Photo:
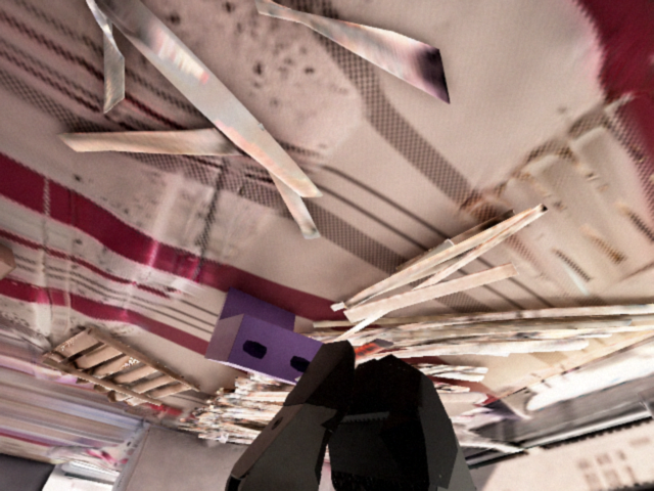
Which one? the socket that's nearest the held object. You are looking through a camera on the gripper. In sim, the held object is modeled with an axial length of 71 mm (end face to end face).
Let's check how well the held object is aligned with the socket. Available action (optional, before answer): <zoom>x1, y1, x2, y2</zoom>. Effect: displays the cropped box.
<zoom>250, 340, 360, 450</zoom>
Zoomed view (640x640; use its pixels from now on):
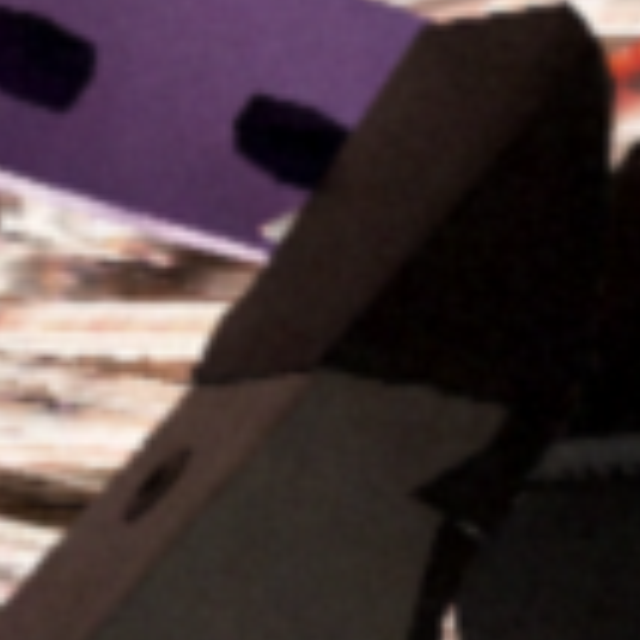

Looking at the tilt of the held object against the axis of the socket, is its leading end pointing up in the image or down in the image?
Down

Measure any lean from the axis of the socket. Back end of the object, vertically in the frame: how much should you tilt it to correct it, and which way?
13.5°, down

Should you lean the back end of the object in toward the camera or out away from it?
away

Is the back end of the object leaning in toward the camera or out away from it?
toward

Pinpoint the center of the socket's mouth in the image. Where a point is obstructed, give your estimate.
[295, 144]

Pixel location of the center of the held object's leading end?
[298, 241]

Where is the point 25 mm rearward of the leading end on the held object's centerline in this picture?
[426, 180]

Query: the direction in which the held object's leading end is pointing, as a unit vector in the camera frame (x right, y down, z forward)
[-0.42, 0.48, 0.77]

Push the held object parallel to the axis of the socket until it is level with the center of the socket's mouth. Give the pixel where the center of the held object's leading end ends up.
[294, 240]

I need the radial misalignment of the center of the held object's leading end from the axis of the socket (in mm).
7
